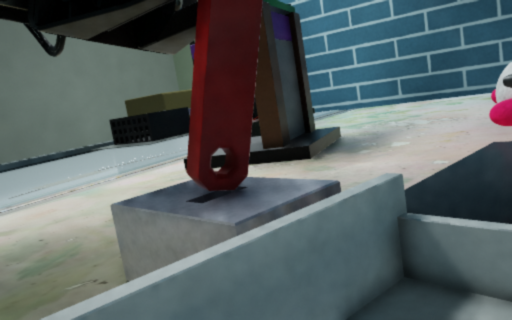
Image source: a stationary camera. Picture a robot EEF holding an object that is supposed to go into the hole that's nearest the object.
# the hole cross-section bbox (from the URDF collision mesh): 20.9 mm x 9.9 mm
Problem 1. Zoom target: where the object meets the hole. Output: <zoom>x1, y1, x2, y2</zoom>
<zoom>70, 0, 330, 260</zoom>
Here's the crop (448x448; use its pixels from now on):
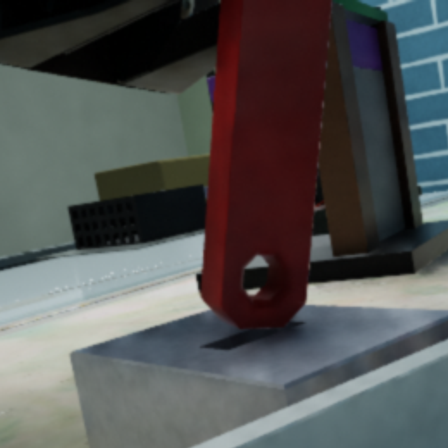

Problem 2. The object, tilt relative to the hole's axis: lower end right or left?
left

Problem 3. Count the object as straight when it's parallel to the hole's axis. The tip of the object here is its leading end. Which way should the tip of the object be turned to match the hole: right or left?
Right

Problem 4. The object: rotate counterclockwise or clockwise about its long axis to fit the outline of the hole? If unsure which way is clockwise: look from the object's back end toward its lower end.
counterclockwise

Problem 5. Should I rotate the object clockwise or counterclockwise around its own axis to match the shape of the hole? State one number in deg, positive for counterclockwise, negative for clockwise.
9.6

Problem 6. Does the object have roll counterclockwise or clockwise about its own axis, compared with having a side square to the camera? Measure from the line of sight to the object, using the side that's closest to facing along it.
counterclockwise

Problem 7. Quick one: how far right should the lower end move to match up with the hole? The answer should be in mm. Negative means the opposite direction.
0.0

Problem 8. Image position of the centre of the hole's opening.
(253, 334)

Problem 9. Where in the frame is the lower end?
(252, 324)

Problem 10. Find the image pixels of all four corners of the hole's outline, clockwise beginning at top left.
(198, 347), (276, 320), (307, 322), (227, 350)

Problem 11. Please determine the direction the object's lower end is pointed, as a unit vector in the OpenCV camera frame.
[-0.09, 0.99, 0.12]

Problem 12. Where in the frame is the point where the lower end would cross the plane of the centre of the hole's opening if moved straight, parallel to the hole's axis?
(253, 333)
